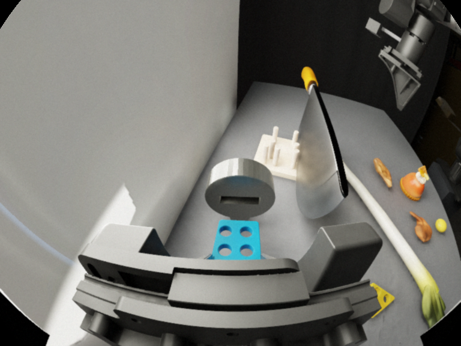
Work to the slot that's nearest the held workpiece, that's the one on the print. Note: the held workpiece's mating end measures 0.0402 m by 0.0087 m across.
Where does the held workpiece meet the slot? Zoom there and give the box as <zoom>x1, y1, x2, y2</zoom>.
<zoom>170, 150, 290, 270</zoom>
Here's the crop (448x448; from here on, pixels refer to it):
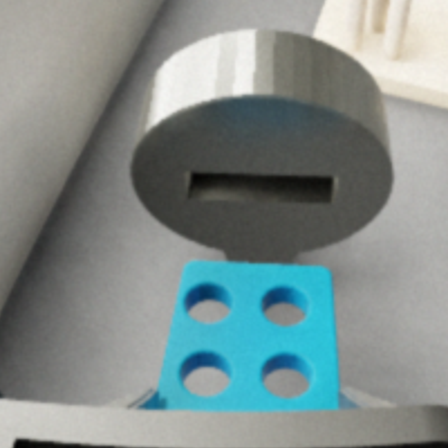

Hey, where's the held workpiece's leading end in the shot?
(256, 270)

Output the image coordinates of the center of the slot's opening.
(261, 188)

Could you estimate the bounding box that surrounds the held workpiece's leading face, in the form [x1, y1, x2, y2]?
[186, 258, 327, 281]

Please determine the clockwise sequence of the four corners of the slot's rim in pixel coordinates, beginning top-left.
(184, 171), (339, 176), (334, 203), (187, 198)

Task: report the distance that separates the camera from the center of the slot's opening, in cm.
20.7 cm

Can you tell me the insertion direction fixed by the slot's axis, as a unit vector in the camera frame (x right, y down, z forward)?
[0.07, -0.71, 0.70]

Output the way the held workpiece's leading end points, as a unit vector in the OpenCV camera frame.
[0.06, -0.64, 0.77]

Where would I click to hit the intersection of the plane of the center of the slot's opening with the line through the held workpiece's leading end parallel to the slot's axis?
(260, 182)

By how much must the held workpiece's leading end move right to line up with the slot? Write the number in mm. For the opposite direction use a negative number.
0

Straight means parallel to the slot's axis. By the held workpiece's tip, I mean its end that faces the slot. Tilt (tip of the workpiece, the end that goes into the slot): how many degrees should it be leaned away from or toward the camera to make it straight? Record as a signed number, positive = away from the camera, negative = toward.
-5°

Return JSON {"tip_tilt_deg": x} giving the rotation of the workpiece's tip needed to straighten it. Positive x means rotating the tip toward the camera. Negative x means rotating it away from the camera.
{"tip_tilt_deg": 5}

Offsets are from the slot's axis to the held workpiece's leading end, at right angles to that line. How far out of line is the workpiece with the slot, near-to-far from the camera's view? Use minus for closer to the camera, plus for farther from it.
-3 mm

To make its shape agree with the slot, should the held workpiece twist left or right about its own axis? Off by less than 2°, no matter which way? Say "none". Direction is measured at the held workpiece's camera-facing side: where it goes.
none

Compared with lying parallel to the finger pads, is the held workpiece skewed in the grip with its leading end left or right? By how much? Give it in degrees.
3° right
